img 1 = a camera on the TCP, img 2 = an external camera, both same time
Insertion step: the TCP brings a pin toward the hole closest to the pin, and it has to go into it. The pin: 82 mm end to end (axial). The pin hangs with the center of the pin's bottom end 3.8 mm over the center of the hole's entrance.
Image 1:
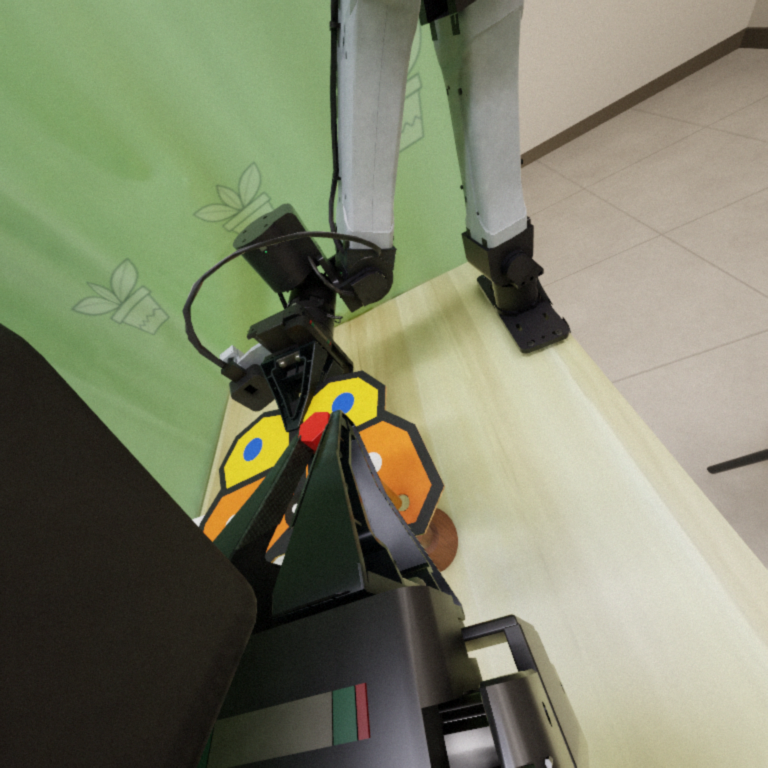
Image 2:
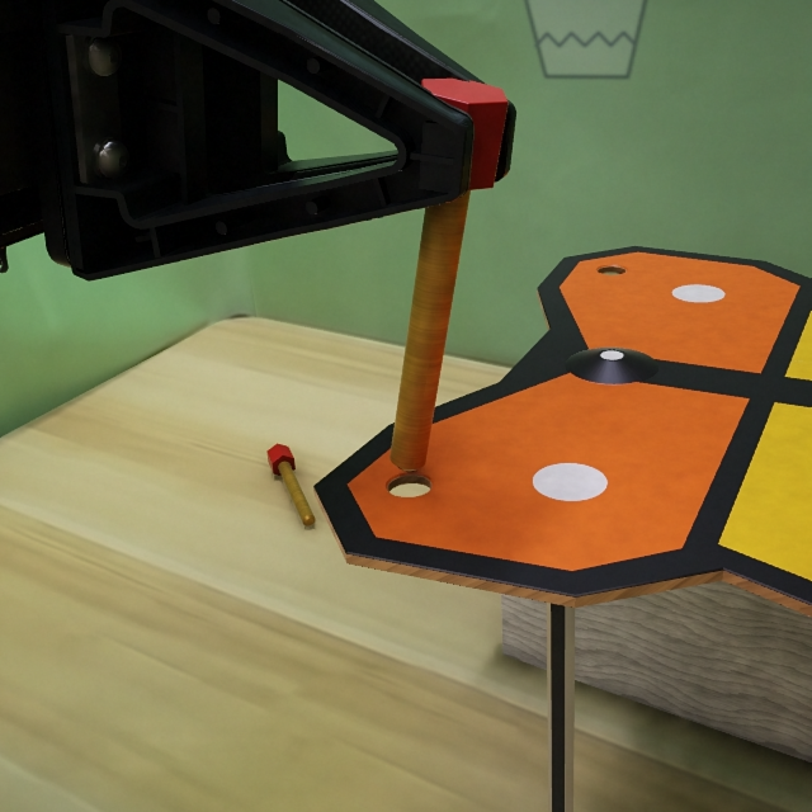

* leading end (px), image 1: [397, 504]
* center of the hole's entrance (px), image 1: [401, 502]
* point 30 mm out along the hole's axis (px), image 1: [380, 490]
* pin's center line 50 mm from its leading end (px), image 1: [352, 463]
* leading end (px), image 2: [407, 464]
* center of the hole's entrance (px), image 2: [409, 484]
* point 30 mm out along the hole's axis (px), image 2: [400, 359]
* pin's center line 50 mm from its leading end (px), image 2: [439, 255]
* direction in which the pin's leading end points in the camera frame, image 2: [-0.12, 0.84, 0.52]
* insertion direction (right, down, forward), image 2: [0.06, 0.90, 0.44]
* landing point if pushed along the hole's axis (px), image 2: [408, 479]
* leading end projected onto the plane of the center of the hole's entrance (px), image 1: [399, 505]
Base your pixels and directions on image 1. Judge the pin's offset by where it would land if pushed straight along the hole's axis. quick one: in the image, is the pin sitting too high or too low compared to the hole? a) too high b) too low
b
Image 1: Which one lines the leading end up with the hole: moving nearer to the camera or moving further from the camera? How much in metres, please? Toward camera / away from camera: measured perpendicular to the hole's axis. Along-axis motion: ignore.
nearer, 0.0004 m
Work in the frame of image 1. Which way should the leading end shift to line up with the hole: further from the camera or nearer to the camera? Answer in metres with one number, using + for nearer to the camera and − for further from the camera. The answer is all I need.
0.0004
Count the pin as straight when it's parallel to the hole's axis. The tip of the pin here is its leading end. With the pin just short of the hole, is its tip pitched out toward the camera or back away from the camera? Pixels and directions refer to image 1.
Out toward the camera
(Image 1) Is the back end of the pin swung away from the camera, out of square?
Yes
